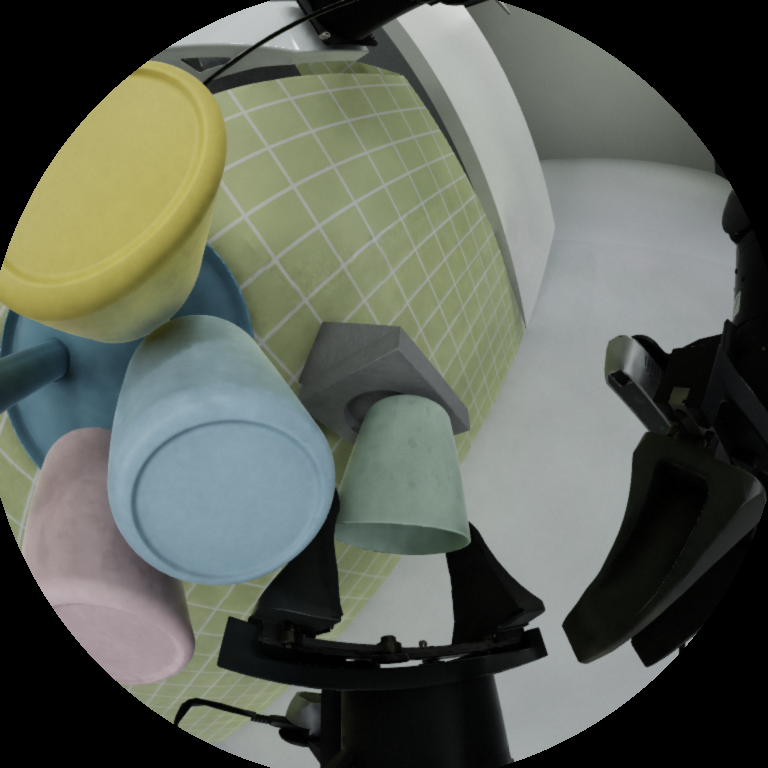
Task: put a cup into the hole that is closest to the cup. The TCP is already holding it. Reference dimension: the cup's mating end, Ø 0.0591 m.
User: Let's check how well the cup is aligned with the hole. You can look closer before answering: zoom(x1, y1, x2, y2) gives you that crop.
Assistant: zoom(250, 360, 530, 640)
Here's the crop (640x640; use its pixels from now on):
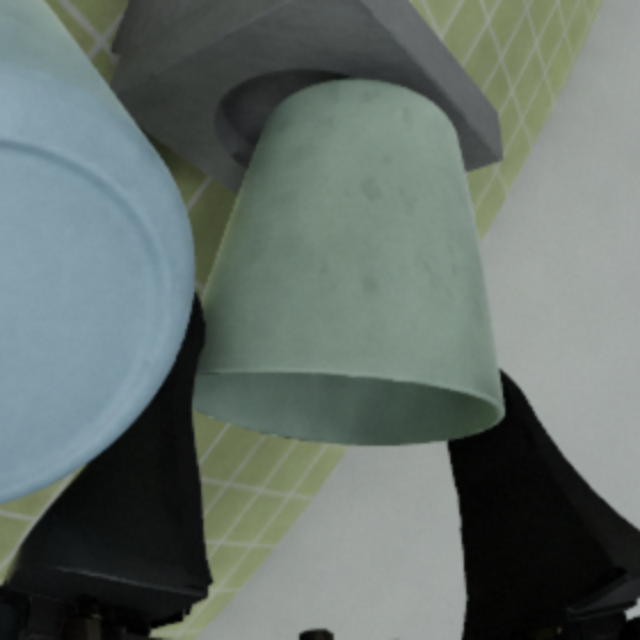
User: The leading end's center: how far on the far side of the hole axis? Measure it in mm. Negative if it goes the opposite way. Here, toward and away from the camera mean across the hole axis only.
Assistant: -6.7
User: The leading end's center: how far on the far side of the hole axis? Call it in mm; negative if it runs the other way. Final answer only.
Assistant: -6.7
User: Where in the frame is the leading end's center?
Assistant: (360, 137)
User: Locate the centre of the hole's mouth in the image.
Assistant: (312, 136)
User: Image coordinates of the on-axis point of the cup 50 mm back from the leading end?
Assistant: (348, 293)
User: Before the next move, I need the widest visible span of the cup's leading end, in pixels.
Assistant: 182 px
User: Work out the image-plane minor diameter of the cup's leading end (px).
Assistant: 112 px
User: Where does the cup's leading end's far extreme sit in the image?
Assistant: (353, 186)
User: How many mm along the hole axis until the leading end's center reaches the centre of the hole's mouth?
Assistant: 3.6 mm
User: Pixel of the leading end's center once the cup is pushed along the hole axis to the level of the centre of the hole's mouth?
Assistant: (360, 127)
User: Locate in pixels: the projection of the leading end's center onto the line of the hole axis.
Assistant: (311, 146)
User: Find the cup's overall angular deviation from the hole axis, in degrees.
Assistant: 1.1 degrees
